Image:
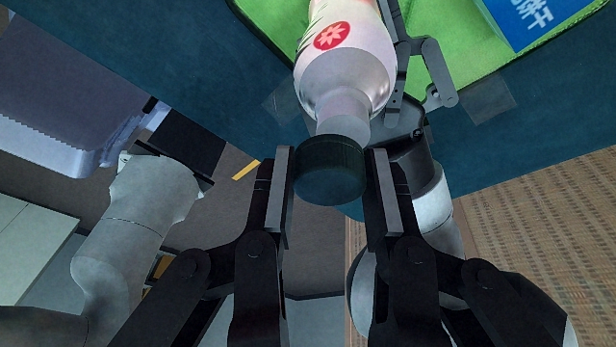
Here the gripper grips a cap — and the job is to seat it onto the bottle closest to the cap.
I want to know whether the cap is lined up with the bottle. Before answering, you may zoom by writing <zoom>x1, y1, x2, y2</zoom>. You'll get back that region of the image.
<zoom>250, 50, 400, 200</zoom>
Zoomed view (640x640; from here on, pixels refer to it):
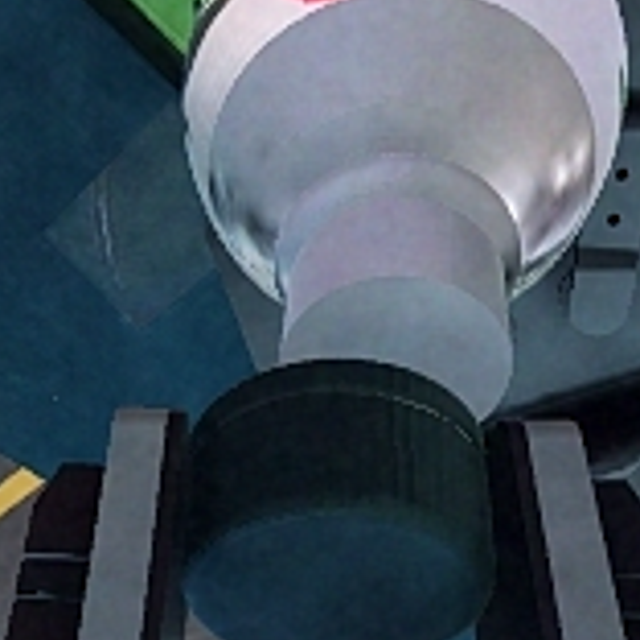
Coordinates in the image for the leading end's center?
(333, 461)
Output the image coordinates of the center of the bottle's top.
(393, 372)
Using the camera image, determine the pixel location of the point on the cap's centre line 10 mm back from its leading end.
(335, 537)
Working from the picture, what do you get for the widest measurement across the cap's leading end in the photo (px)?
298 px
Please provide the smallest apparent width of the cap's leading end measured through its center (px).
191 px
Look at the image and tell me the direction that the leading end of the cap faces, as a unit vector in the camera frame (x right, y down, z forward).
[0.03, -0.81, 0.58]
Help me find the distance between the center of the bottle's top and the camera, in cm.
12.2 cm
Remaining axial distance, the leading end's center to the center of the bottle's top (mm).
15 mm
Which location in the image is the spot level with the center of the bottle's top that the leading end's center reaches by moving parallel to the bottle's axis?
(340, 364)
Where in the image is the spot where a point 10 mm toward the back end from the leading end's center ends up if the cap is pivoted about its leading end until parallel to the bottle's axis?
(329, 534)
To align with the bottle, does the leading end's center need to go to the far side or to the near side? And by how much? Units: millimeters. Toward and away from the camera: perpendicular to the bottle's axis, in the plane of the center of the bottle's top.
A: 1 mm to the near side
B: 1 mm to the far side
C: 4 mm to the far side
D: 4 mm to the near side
B
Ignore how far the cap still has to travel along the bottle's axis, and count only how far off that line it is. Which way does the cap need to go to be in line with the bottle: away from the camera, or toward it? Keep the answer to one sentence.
It needs to go away from the camera.
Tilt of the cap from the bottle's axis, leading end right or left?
left
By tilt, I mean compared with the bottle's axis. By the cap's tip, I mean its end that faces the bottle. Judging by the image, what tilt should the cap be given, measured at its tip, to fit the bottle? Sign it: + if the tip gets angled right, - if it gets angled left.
4°
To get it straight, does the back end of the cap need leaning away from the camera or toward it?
Toward the camera
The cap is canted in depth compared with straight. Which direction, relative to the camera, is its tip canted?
Toward the camera
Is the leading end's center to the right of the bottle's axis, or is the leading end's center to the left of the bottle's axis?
left
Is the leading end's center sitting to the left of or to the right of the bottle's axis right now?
left
